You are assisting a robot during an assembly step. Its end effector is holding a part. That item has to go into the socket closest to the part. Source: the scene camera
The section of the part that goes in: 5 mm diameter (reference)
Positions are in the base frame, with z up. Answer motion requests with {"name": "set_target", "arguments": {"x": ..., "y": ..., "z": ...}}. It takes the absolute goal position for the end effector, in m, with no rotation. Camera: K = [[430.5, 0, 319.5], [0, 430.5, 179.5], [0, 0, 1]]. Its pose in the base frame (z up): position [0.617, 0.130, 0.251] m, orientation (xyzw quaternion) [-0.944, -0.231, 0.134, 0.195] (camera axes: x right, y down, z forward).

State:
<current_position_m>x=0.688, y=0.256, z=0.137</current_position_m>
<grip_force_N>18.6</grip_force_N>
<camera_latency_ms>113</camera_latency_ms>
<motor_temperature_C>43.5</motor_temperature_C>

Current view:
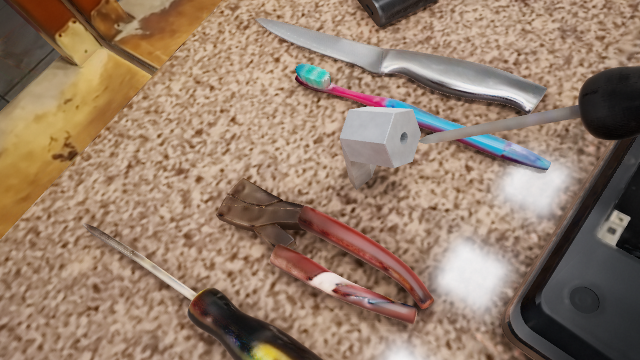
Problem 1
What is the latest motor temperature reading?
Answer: 43.5 C
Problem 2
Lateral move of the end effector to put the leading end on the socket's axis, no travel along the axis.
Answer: {"name": "set_target", "arguments": {"x": 0.685, "y": 0.252, "z": 0.143}}
